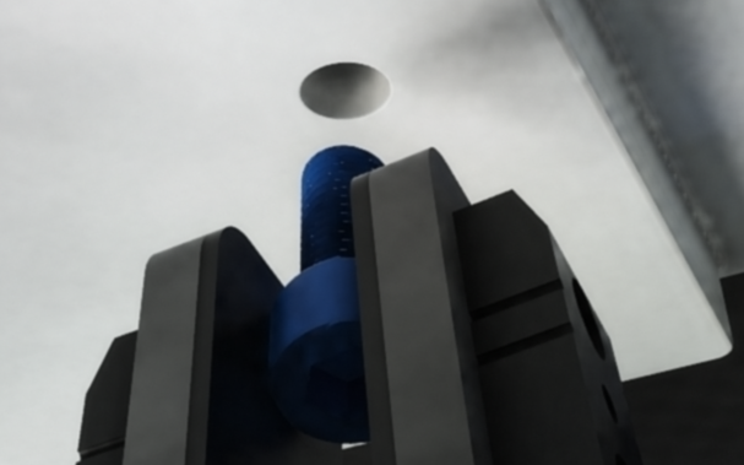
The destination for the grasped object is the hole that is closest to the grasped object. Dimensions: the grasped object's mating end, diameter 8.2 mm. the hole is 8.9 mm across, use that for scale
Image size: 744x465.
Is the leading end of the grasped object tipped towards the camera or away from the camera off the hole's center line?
Away
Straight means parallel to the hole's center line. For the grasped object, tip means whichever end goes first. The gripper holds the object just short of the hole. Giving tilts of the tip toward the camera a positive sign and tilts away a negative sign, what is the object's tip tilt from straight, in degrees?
-20°
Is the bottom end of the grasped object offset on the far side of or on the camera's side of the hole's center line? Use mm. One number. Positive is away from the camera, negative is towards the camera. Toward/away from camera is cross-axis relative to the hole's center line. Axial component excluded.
-3.1
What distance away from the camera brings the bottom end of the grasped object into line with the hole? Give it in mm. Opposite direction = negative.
3.1
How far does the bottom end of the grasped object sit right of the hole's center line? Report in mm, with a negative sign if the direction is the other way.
-0.4
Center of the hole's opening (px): (345, 92)
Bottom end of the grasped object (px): (344, 178)
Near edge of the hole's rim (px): (344, 63)
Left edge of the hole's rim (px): (300, 93)
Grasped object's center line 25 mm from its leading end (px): (350, 357)
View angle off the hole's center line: 51°
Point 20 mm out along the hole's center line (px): (351, 261)
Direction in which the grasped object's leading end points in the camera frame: [-0.06, -0.51, 0.86]
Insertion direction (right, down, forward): [-0.06, -0.78, 0.63]
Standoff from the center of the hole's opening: 12.8 mm
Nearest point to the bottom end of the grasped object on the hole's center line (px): (349, 197)
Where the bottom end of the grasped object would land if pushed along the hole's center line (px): (341, 73)
